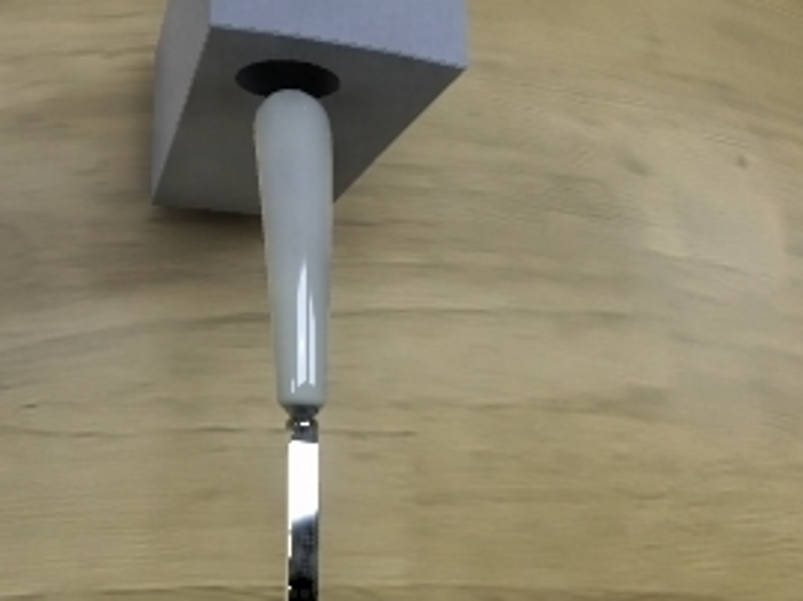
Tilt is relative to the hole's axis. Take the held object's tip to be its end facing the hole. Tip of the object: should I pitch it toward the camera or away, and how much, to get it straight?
Toward, 6°
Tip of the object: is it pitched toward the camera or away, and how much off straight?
Away, 6°
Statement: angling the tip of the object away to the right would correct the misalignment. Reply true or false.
true
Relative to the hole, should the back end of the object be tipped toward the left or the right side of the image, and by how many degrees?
Toward the left side, 3 degrees
